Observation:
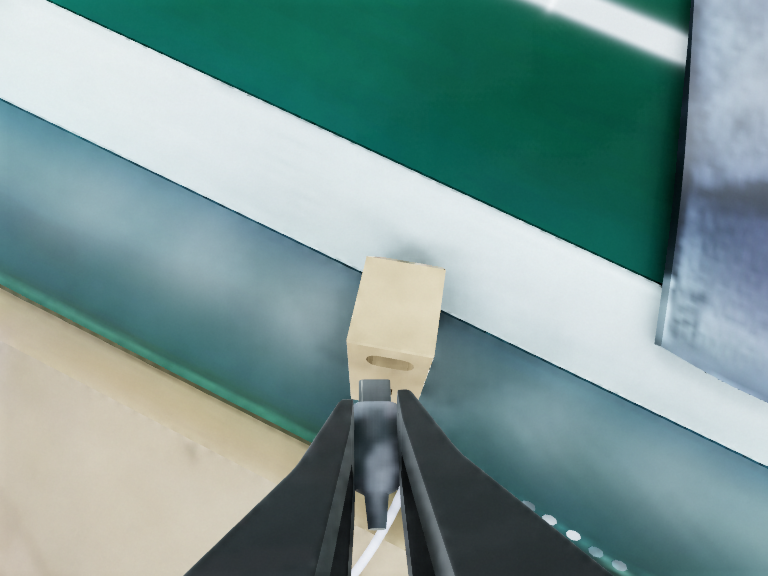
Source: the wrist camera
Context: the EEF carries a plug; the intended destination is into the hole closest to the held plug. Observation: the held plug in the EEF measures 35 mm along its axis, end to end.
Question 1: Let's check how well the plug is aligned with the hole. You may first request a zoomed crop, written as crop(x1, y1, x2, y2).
crop(250, 260, 540, 550)
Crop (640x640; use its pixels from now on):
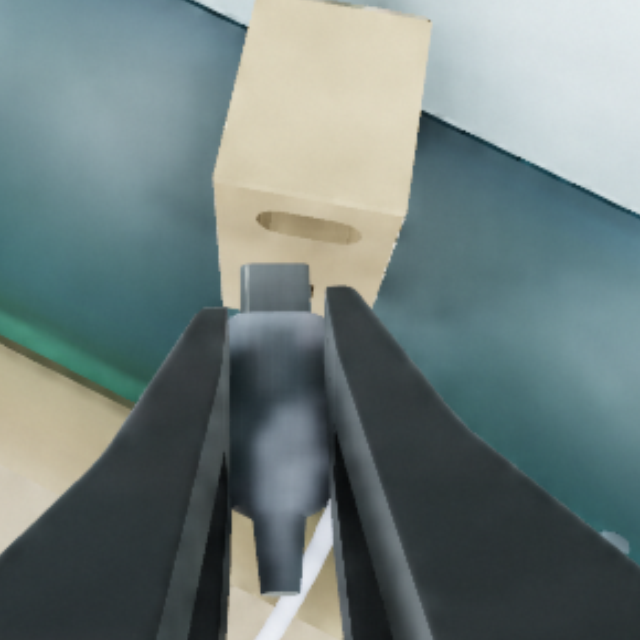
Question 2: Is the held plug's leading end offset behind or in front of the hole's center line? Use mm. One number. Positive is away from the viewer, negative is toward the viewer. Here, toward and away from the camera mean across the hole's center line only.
-0.4
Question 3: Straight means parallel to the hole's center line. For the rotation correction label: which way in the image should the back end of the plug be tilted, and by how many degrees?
Left, 11°
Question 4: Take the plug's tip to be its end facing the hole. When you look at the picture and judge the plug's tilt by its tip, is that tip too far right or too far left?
The tip is too far left.
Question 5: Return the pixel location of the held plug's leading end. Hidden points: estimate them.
(274, 267)
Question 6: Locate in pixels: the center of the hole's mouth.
(308, 228)
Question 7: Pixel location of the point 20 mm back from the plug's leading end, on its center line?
(278, 442)
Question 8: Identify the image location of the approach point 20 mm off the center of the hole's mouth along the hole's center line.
(278, 395)
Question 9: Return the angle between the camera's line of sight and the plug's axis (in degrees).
67
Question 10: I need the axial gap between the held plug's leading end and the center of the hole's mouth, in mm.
5.7
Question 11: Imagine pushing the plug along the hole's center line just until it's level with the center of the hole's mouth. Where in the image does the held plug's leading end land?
(283, 221)
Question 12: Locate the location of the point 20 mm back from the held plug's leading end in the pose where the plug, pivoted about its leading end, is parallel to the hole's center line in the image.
(240, 442)
